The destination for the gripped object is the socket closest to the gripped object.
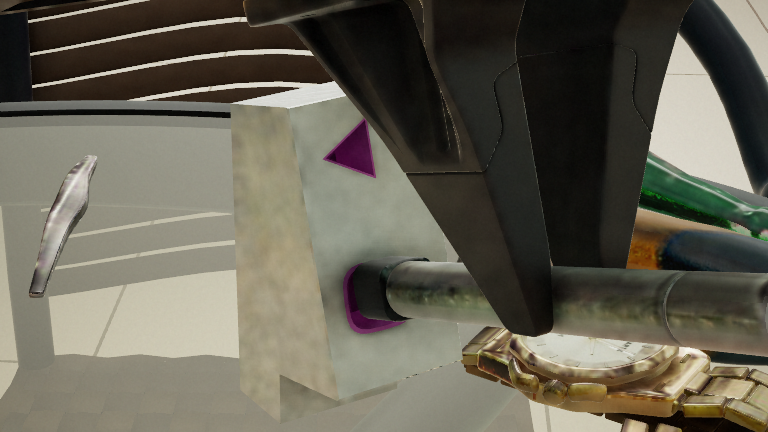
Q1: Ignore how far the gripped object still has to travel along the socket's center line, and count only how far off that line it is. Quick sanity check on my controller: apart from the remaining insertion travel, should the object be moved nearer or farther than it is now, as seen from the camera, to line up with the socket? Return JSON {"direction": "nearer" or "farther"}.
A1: {"direction": "farther"}
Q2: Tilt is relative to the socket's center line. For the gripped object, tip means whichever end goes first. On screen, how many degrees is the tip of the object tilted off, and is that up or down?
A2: 6°, down
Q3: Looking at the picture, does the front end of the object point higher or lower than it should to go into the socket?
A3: lower
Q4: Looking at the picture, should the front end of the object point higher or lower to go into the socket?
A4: higher
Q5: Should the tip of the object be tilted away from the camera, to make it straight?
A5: No
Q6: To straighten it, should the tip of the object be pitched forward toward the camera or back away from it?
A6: The tip should be pitched forward toward the camera.
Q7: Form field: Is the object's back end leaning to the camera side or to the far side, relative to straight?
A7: The back end leans 2° to the camera side.
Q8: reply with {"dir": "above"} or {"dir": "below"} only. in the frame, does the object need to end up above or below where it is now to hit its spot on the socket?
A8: {"dir": "below"}
